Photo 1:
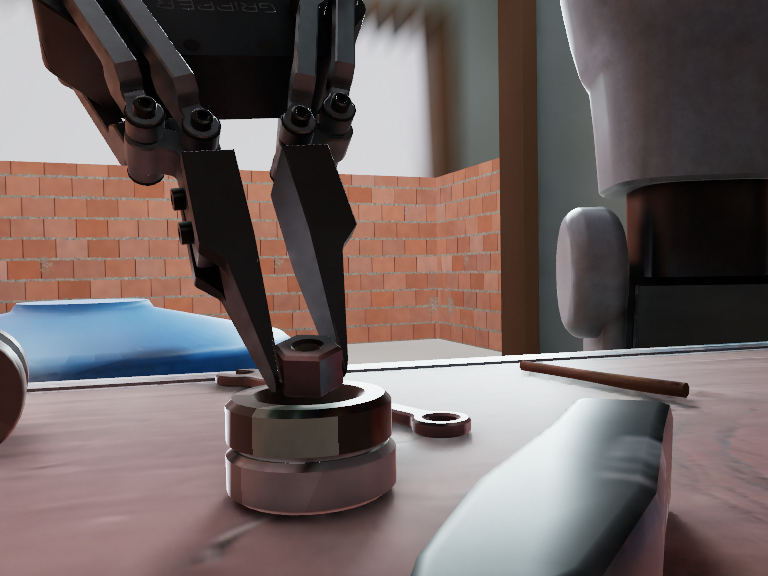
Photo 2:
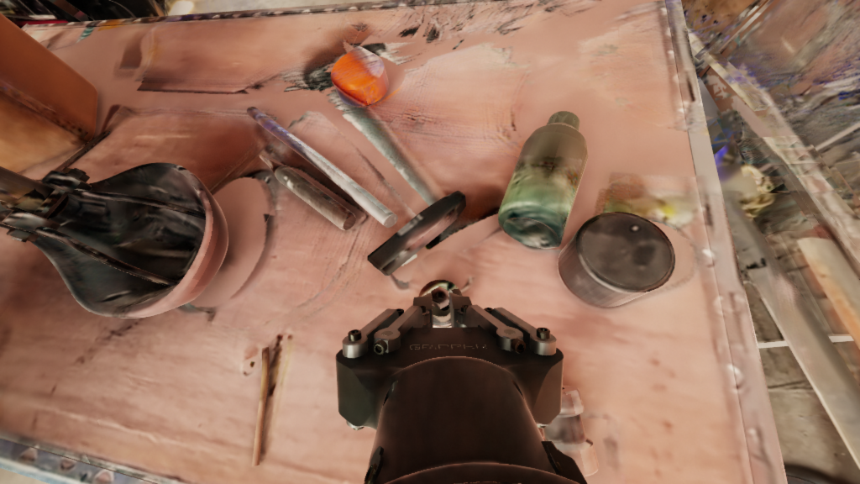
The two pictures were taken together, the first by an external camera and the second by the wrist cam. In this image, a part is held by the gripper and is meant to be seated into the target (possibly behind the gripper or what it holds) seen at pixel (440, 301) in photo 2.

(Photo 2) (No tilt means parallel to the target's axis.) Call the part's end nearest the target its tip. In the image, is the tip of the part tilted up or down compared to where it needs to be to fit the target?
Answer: down
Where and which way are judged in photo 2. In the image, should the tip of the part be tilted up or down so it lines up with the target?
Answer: up
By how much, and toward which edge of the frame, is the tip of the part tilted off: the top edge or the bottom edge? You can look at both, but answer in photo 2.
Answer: 15° toward the bottom edge
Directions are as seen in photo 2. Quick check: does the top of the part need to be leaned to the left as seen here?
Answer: Yes.
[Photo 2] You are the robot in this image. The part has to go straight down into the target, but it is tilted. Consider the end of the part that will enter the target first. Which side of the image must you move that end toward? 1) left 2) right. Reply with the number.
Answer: 2
